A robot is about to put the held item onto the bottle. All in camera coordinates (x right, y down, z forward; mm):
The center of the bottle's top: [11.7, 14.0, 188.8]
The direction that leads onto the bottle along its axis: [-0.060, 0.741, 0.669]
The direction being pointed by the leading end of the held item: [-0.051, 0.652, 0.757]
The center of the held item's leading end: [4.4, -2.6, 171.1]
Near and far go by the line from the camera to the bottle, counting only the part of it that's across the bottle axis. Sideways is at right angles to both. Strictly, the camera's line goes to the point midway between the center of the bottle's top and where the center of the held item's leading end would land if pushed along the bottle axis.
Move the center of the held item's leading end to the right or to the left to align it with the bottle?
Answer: right
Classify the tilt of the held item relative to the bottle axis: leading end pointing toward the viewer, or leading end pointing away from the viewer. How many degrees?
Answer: away, 7.2°
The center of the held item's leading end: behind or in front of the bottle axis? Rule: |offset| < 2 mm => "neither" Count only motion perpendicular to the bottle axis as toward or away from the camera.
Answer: in front
